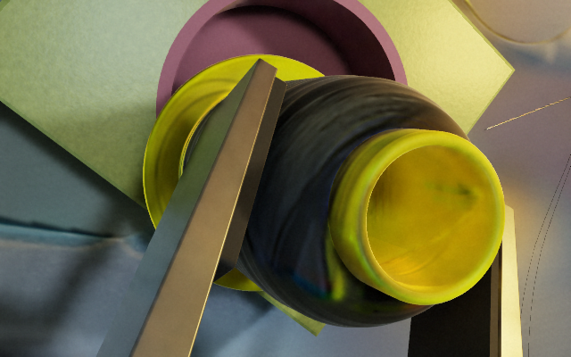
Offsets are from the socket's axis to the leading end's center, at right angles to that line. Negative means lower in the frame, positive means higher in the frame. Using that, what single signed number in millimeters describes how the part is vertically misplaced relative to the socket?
-20.7 mm

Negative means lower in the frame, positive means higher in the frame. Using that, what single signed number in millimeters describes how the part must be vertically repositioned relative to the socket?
+20.7 mm

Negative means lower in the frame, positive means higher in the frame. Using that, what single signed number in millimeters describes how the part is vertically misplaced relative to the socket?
-20.7 mm

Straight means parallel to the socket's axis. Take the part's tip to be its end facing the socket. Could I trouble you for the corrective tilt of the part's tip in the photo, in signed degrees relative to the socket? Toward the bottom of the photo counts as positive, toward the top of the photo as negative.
-1.7°

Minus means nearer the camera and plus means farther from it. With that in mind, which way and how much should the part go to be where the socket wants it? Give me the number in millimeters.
+5.9 mm
